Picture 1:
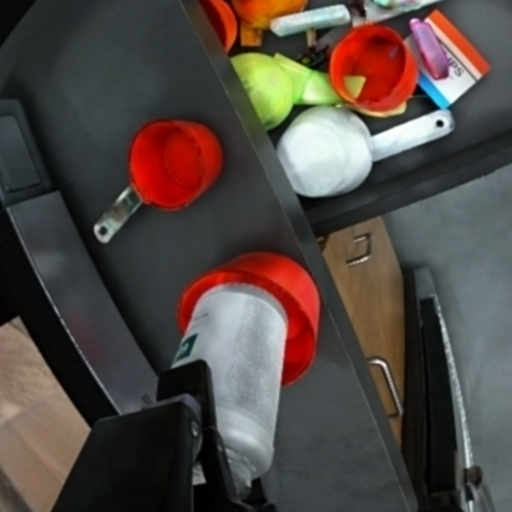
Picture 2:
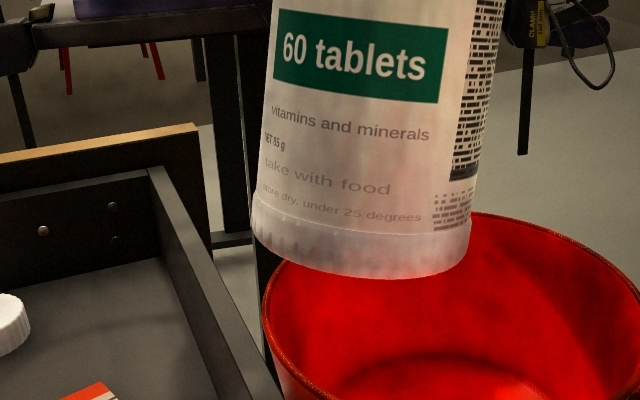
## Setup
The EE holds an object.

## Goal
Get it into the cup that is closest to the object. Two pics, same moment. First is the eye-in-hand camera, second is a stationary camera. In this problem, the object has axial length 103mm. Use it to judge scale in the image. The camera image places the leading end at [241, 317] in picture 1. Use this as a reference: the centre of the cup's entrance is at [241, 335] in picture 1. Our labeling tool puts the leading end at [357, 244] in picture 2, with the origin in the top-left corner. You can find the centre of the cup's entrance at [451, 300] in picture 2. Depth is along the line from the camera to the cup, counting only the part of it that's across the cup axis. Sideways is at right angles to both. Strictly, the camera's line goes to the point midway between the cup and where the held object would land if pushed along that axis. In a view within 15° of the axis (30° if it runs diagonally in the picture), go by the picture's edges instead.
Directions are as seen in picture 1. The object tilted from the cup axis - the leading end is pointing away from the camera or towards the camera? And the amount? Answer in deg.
Towards, 1°
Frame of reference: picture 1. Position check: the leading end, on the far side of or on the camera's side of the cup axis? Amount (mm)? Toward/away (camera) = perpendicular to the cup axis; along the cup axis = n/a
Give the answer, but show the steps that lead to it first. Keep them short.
Picture 1: leading end at [241, 317], cup at [241, 335]
Picture 2: leading end at [357, 244], cup at [451, 300]
Let g be the gap along the axis, d the offset away from picture 1's camera, and s the offset to the right in picture 1
s ≈ -6.6 mm
In picture 1 it looks -8.7 mm out along the axis: 0.66 g + 0.75 d + 0.02 s = -8.7
In picture 2 it looks 12.3 mm out along the axis: 0.83 g - 0.23 d + 0.51 s = 12.3
Solving: g = 12.6 mm, d = -22.5 mm
So: Camera's side, 22.5 mm
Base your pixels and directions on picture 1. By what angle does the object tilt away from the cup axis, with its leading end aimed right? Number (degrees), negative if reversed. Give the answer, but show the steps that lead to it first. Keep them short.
Leading end at [241, 317]
50 mm back along its center line: [224, 384]
If it were straight, that would be at [201, 370]
The difference has a component of 26.8 px right
At about 2.15 px/mm, that's 26.8 / 2.15 = 12.5 mm
Its tail end leans asin(12.5 / 50) = 14° that way, so its leading end points left
So: -14
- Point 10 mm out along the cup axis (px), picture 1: [235, 344]
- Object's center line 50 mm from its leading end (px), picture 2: [382, 38]
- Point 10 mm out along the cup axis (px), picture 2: [452, 265]
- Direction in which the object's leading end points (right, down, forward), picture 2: [-0.11, 0.96, 0.26]
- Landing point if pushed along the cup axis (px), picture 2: [358, 287]
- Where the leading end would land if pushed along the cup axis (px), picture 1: [249, 306]
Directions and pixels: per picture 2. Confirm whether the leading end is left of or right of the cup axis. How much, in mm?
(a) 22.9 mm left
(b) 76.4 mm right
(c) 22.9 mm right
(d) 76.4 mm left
a
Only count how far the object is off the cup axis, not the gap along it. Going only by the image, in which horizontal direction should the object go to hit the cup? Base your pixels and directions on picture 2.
Rightward
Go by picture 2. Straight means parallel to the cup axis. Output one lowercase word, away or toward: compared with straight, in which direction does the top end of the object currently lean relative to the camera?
away
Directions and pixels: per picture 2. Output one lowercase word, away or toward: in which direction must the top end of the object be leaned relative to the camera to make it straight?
toward
